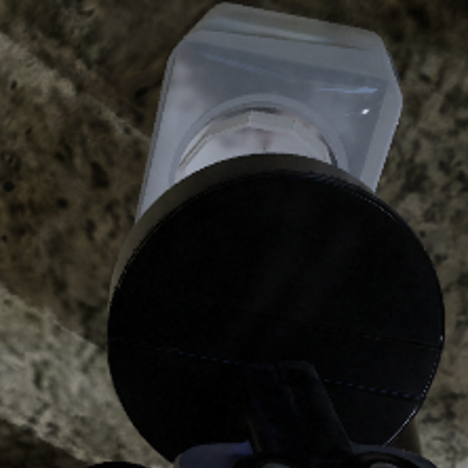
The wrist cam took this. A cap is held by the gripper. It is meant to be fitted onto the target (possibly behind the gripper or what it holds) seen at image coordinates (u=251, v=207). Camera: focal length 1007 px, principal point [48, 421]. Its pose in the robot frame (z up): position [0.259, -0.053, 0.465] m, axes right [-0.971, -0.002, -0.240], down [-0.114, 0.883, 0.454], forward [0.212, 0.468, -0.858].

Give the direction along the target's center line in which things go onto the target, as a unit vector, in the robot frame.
[0.00, 0.00, -1.00]

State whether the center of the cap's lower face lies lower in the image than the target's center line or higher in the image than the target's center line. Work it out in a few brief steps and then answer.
Leading end at [259, 306], target at [251, 207]
Gap along the axis ≈ 122.5 mm
Pushed straight on, it lands at [285, 154]
Its miss has a component of 54.3 px toward the top of the picture
Scale that way ≈ 3.43 px/mm
Offset = 54.3 / 3.43 = 15.8 mm
So: Higher

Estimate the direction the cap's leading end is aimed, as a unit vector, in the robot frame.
[0.16, 0.08, -0.98]

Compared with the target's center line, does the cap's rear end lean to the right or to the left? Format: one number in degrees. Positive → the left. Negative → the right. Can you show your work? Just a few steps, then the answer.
Leading end at [259, 306]
20 mm back along its center line: [272, 341]
If it were straight, that would be at [251, 349]
The difference has a component of 19.6 px to the right
At about 6.16 px/mm, that's 19.6 / 6.16 = 3.2 mm
Its rear end leans asin(3.2 / 20) = 9° that way, so its leading end points to the left
So: -9

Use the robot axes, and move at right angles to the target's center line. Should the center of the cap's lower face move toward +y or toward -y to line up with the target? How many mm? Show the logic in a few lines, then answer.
Move to the right ≈ -8.1 mm, along [-1.00, 0.00, 0.00]
Move toward the bottom of the picture ≈ 15.9 mm, along [0.00, 1.00, 0.00]
y: -8.1 × 0.0 + 15.9 × 1.0 = 15.9 mm
So: +y, 15.9 mm
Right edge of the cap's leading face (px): [413, 312]
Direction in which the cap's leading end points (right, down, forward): [0.08, -0.40, 0.91]
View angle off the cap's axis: 18 deg
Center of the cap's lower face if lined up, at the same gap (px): [208, 380]
